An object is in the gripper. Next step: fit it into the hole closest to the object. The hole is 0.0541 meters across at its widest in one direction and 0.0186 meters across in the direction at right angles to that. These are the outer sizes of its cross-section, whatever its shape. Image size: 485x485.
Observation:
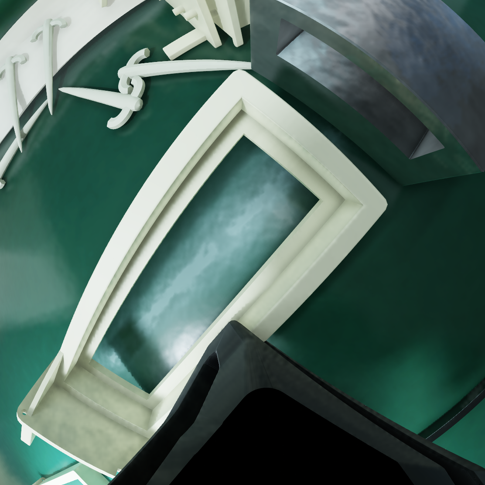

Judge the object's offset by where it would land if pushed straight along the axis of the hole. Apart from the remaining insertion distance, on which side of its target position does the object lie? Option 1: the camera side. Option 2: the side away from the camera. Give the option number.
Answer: 2
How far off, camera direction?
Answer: 3 mm too far from the camera.
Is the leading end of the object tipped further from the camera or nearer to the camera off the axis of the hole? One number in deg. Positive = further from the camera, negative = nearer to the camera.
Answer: -6
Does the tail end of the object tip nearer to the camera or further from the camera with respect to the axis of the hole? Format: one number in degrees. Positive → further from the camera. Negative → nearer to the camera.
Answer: 6
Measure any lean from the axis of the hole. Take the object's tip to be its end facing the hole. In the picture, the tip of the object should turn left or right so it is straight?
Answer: left
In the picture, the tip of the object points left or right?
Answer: right
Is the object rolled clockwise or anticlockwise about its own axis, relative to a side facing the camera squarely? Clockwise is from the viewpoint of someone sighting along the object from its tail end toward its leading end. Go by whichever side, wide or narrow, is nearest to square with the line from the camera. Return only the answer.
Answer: Clockwise
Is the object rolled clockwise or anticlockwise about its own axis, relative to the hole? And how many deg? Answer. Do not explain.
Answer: Clockwise, 9°
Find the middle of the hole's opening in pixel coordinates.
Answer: (356, 90)
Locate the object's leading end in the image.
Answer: (313, 137)
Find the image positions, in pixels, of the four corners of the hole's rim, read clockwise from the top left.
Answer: (280, 17), (445, 147), (409, 159), (275, 54)
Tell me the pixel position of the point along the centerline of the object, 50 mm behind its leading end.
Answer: (199, 274)
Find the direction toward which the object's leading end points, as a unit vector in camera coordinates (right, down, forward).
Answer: [0.64, -0.74, -0.22]
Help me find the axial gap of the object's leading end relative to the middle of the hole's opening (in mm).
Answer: 19 mm
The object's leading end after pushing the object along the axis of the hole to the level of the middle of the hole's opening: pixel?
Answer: (350, 92)
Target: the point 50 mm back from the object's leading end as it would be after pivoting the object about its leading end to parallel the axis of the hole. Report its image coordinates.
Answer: (201, 284)
